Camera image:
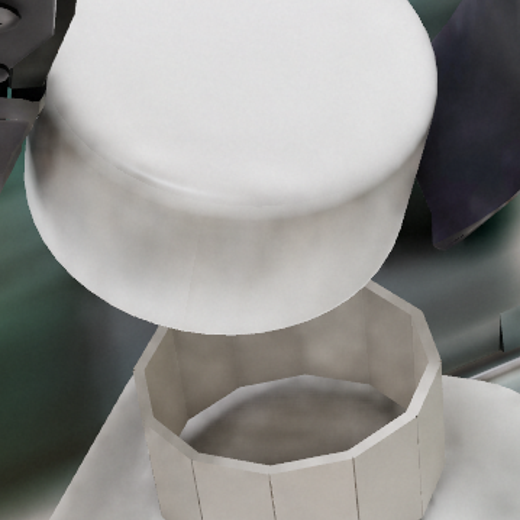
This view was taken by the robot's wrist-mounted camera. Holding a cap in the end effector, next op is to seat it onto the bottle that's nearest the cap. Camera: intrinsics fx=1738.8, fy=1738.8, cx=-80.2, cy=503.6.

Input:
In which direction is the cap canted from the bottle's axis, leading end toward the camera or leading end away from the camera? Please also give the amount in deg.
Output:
away, 14°
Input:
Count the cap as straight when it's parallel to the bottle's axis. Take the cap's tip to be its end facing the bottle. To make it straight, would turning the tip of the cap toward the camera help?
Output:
Yes
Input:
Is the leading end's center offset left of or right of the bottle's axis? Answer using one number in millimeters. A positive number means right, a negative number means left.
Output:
-5.4
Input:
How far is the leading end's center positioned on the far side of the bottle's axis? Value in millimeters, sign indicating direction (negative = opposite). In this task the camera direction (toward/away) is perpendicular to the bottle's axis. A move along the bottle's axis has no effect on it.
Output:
0.7
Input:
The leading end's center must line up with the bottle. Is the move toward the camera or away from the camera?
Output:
toward
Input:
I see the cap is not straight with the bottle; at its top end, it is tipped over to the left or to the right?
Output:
It is tipped to the right.
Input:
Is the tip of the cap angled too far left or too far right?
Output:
Too far left
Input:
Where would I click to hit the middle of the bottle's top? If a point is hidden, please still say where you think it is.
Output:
(283, 366)
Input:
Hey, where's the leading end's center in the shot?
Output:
(211, 188)
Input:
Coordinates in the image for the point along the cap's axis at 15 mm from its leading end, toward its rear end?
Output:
(232, 92)
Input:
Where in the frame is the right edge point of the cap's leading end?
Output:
(400, 187)
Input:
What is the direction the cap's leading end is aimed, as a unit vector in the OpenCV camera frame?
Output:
[0.00, 0.51, 0.86]
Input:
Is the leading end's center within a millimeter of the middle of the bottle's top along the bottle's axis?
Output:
no
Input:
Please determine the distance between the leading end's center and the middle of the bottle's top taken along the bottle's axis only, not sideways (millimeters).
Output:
27.4 mm
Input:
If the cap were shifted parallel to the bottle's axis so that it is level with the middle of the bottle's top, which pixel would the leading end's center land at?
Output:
(238, 369)
